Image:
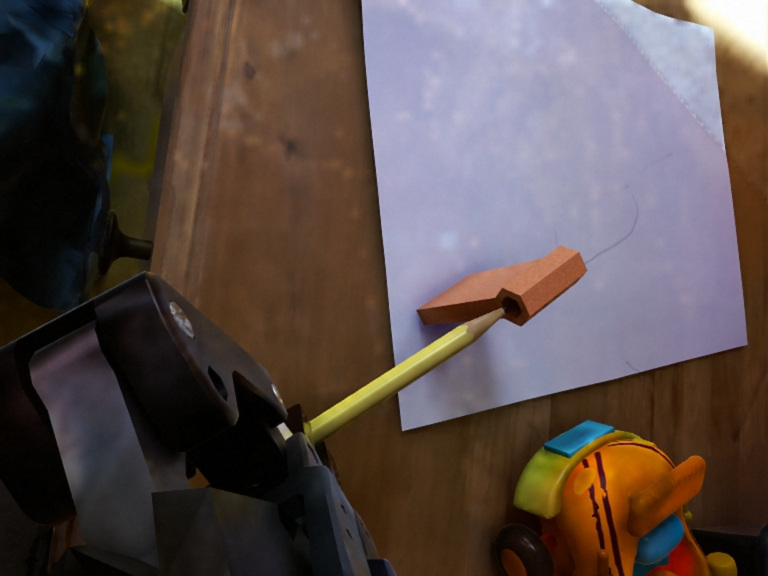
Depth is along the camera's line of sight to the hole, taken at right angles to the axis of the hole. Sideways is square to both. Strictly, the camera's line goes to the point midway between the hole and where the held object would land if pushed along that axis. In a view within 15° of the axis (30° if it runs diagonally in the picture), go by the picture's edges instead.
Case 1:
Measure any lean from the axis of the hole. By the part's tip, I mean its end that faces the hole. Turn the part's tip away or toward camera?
away
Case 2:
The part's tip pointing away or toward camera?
toward
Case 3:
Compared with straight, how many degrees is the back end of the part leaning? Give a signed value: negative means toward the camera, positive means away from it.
+18°
